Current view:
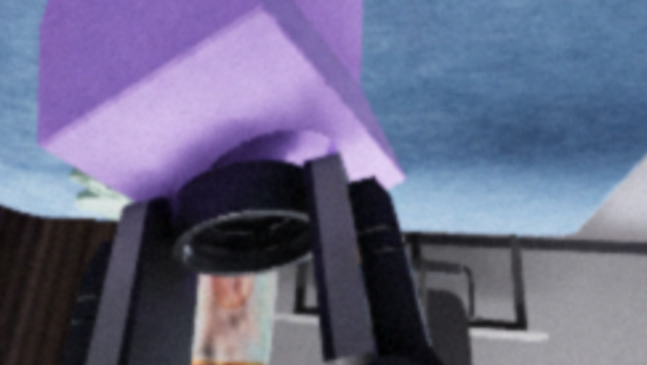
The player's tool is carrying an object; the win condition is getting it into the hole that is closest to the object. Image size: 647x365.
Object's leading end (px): (248, 194)
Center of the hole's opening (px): (272, 179)
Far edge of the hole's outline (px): (282, 215)
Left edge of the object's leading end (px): (174, 206)
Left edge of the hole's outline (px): (200, 203)
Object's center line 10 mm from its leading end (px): (252, 244)
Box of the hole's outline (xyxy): [199, 130, 341, 222]
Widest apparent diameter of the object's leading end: 150 px
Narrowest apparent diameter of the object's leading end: 69 px
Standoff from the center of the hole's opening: 3.3 mm
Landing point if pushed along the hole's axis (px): (244, 180)

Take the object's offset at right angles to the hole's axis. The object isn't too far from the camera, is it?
No, it isn't.

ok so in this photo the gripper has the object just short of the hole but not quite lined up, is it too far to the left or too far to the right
too far to the left

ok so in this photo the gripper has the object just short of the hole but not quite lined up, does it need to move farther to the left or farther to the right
farther to the right

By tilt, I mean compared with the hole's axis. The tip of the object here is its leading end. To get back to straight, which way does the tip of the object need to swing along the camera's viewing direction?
Away from the camera

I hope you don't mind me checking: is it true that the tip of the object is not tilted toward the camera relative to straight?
No
